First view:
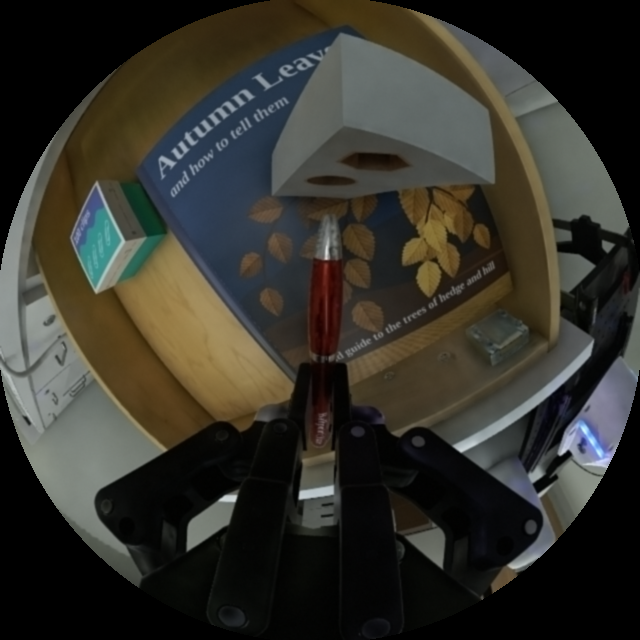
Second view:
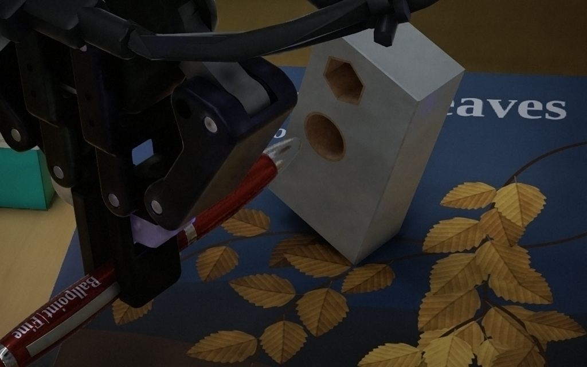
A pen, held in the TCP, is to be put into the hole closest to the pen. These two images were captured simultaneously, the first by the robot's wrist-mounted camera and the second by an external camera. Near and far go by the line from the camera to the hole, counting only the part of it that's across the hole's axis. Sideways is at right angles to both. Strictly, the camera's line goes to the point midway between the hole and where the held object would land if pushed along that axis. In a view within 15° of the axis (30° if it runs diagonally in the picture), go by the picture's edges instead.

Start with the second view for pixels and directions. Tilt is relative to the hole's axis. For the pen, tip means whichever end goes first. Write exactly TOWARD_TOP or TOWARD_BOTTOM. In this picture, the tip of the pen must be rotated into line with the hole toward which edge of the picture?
TOWARD_BOTTOM
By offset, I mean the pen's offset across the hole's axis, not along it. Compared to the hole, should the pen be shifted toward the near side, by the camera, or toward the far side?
Toward the far side, 3 mm.
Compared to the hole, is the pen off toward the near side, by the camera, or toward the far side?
Toward the near side, 3 mm.
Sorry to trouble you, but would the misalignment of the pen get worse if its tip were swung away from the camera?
No
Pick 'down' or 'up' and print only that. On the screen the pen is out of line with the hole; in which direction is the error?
up
